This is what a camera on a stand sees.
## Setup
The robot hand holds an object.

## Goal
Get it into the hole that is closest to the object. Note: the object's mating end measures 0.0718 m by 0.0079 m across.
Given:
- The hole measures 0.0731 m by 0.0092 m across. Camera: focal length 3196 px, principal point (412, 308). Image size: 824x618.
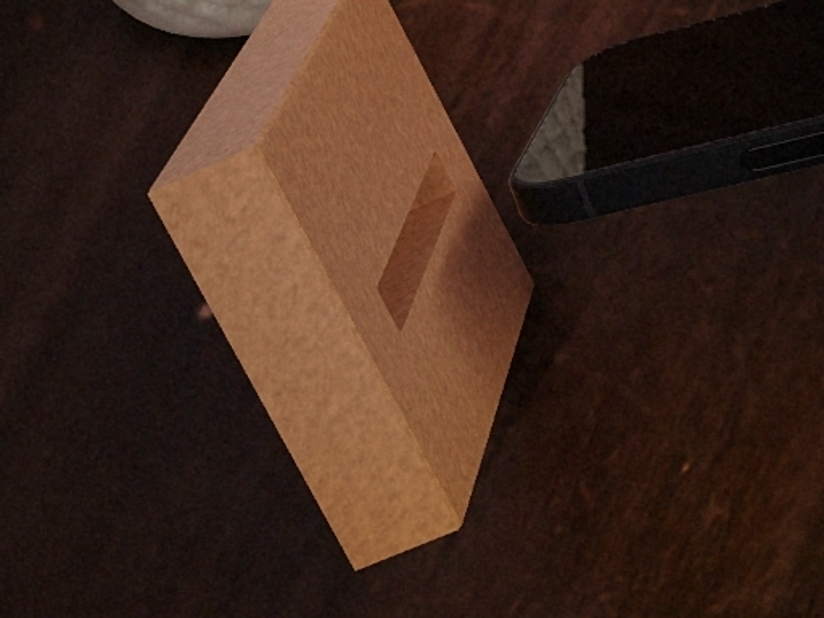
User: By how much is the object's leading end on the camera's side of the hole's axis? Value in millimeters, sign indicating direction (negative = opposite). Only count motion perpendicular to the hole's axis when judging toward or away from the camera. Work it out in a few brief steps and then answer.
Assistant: Leading end at (543, 140), hole at (418, 236)
Gap along the axis ≈ 28.5 mm
Pushed straight in, it lands at (403, 201)
Its miss has a component of 0.2 px nearer to the camera
Scale that way ≈ 1.54 px/mm
Offset = 0.2 / 1.54 = 0.1 mm
Final answer: 0.1
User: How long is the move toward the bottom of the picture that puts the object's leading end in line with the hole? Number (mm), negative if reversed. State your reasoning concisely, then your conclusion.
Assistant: Leading end at (543, 140), hole at (418, 236)
Gap along the axis ≈ 28.5 mm
Pushed straight in, it lands at (403, 201)
Its miss has a component of 38.0 px toward the top of the picture
Scale that way ≈ 5.48 px/mm
Offset = 38.0 / 5.48 = 6.9 mm
Final answer: 6.9
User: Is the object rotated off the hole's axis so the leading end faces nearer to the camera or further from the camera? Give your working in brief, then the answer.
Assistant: If it were straight, the object would be seen about 76° from end-on
It's seen about 72° from end-on
Its back end leans 76 - 72 = 4° nearer to the camera, so its leading end points further from the camera
Final answer: Further
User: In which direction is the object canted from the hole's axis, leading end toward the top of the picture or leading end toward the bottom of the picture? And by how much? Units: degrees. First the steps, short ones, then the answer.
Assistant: Leading end at (543, 140)
30 mm back along its center line: (700, 102)
If it were straight, that would be at (694, 74)
The difference has a component of 27.8 px toward the bottom of the picture
At about 5.66 px/mm, that's 27.8 / 5.66 = 4.9 mm
Its back end leans asin(4.9 / 30) = 9° that way, so its leading end points toward the top of the picture
Final answer: 9° up
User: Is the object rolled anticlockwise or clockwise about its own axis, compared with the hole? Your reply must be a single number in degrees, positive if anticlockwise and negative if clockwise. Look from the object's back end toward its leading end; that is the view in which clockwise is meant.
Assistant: 1
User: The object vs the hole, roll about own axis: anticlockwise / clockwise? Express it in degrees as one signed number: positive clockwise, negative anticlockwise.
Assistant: -1
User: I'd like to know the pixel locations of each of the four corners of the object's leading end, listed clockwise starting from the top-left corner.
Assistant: (569, 64), (582, 101), (514, 224), (500, 183)
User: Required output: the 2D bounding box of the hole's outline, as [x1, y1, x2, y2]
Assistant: [376, 149, 456, 333]
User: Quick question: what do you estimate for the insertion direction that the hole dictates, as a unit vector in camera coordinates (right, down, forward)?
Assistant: [-0.88, 0.37, 0.29]
